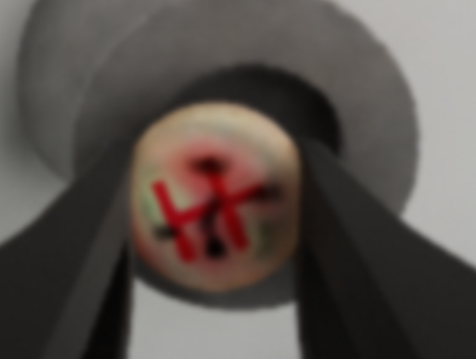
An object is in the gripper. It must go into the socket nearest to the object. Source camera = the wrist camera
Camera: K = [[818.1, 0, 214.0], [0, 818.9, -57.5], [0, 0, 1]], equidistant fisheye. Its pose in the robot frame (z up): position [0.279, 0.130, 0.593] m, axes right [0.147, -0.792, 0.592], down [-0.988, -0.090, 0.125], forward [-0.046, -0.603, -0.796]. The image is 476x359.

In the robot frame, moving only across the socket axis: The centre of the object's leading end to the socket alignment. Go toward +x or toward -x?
+x

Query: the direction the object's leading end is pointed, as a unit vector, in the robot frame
[-0.04, -0.59, -0.80]

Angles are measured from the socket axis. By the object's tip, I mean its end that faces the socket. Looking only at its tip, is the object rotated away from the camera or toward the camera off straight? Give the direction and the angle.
Away from the camera, 6°

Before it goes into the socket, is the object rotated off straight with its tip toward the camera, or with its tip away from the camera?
It's rotated with its tip away from the camera.

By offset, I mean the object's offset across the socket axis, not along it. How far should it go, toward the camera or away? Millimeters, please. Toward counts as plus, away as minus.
+1.6 mm

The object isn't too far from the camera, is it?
Yes, it is.

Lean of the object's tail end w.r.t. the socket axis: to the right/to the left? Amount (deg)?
0°

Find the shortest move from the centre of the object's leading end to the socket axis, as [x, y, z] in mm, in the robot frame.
[3.1, -3.9, 2.8]
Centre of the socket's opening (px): [247, 161]
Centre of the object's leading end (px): [214, 186]
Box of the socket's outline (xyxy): [146, 64, 347, 250]
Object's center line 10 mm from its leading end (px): [215, 207]
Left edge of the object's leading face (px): [127, 197]
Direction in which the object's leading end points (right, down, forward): [-0.01, 0.00, 1.00]
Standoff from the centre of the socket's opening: 4.0 mm
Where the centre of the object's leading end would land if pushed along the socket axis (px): [213, 176]
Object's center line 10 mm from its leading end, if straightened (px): [217, 214]
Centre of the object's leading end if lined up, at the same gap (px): [249, 171]
